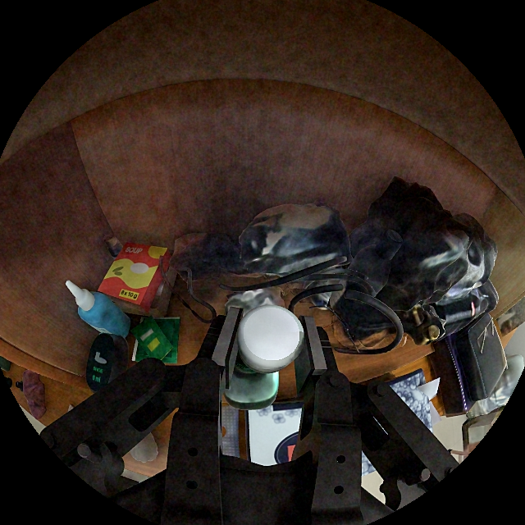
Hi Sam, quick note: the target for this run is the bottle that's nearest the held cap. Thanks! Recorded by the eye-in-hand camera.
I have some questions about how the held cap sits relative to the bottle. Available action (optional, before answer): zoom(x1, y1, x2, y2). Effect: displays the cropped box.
zoom(210, 270, 340, 400)
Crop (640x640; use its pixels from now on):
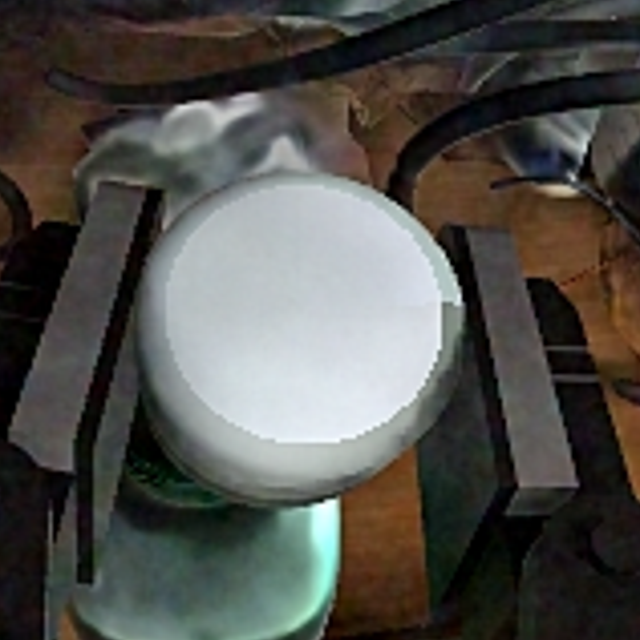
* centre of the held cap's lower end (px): (278, 375)
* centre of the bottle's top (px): (196, 393)
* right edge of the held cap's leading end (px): (415, 374)
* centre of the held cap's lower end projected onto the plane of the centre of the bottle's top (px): (272, 392)
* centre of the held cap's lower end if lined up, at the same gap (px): (197, 376)
